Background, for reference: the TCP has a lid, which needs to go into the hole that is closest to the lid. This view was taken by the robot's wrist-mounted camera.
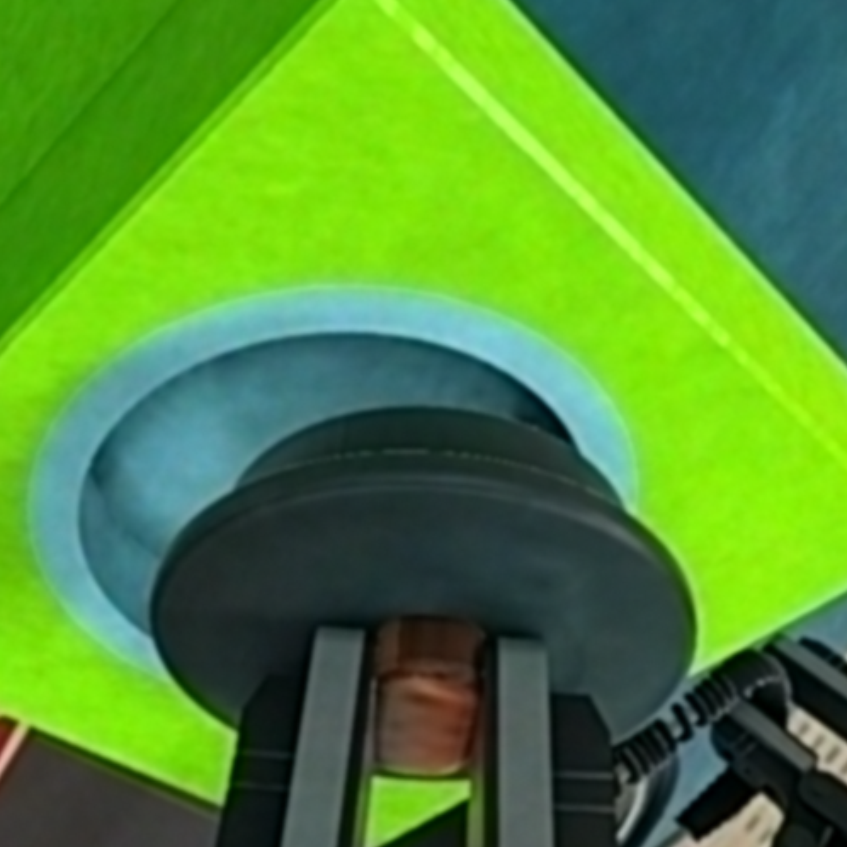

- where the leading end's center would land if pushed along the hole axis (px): x=422, y=516
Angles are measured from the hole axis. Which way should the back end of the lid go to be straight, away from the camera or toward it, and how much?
Toward the camera, 4 degrees.
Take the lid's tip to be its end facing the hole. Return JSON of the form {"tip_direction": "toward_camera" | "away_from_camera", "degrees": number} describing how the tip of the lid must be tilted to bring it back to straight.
{"tip_direction": "away_from_camera", "degrees": 4}
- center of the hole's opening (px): x=337, y=535
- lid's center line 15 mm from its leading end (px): x=419, y=650
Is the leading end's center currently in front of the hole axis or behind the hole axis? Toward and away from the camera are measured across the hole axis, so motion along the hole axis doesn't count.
in front
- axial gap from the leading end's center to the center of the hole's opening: 5.0 mm
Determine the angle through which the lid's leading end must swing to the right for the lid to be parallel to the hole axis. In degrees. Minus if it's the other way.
-8
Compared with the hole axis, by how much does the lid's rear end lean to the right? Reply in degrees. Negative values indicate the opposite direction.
-8
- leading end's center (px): x=425, y=546
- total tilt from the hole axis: 9°
